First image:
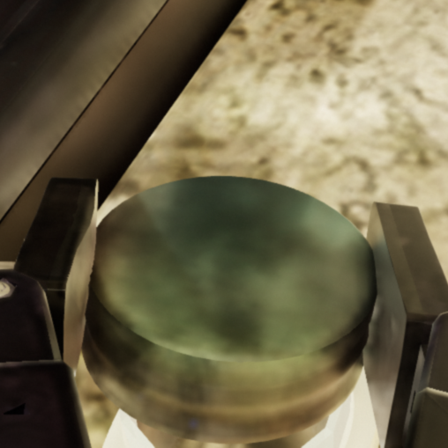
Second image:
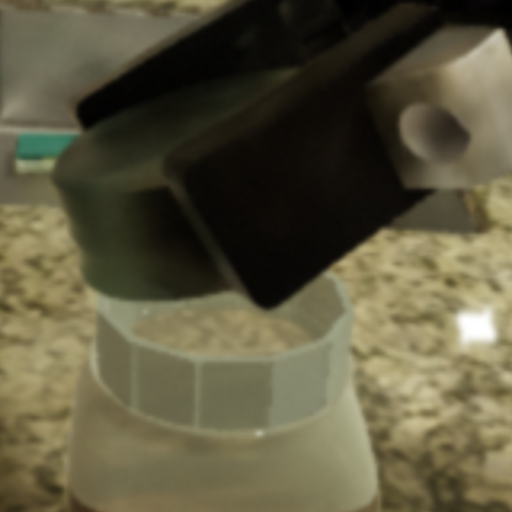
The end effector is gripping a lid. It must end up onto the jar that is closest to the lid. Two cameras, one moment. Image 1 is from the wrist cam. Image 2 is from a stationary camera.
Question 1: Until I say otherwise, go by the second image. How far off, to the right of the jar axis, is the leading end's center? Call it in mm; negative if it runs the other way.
0.1
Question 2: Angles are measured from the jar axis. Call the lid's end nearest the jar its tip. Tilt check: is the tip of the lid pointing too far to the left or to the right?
right
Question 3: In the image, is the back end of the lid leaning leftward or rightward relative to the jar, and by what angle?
Leftward, 19°
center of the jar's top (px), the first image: (230, 371)
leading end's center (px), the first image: (223, 334)
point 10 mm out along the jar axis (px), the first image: (225, 340)
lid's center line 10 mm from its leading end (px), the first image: (228, 285)
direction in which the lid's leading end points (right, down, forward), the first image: [-0.07, 0.82, 0.56]
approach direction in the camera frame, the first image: [0.09, 0.63, 0.77]
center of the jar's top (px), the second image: (224, 294)
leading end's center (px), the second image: (229, 224)
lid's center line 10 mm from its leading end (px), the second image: (210, 160)
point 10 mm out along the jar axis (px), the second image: (227, 234)
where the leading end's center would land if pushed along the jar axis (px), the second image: (225, 295)
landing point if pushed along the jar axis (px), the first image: (229, 371)
